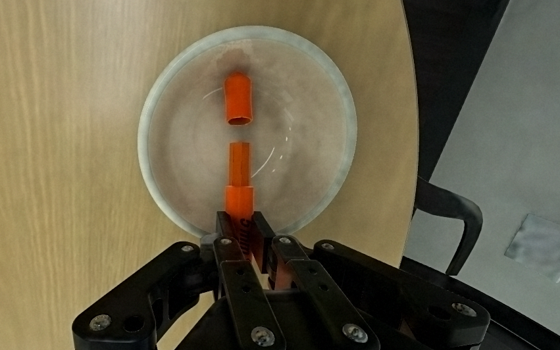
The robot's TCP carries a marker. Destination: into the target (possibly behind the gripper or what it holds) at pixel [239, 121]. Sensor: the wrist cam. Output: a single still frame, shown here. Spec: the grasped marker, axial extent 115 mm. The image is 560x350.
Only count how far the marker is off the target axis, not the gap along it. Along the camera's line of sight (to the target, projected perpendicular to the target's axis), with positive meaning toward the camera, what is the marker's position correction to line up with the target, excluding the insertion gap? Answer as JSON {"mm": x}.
{"mm": -9.9}
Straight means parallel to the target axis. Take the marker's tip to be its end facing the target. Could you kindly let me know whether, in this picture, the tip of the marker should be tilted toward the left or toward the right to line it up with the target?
The tip should be tilted toward the left.
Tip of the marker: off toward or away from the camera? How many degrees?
Toward, 9°
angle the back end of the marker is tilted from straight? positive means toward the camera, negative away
-9°
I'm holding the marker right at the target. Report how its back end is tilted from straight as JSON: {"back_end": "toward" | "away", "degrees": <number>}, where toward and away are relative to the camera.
{"back_end": "away", "degrees": 9}
